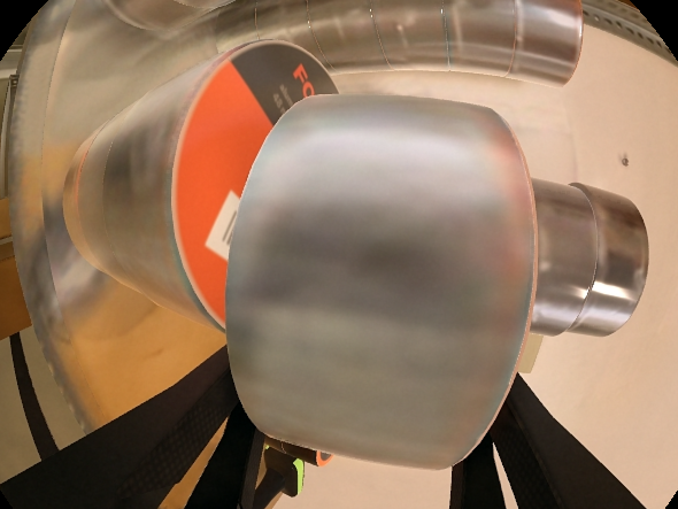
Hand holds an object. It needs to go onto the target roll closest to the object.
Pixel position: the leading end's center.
(322, 269)
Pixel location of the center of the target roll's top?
(303, 192)
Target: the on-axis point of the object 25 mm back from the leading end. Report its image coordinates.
(385, 278)
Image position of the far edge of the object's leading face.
(351, 259)
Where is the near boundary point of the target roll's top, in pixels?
(173, 154)
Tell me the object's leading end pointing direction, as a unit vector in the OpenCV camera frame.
[-0.97, -0.13, 0.21]
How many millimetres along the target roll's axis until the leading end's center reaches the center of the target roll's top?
13.5 mm
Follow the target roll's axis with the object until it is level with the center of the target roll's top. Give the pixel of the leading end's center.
(292, 264)
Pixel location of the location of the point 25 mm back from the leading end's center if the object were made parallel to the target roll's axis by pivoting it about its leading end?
(384, 280)
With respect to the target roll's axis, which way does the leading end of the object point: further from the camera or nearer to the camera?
nearer
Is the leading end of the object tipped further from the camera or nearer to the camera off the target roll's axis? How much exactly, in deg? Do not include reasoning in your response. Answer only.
8.9° nearer
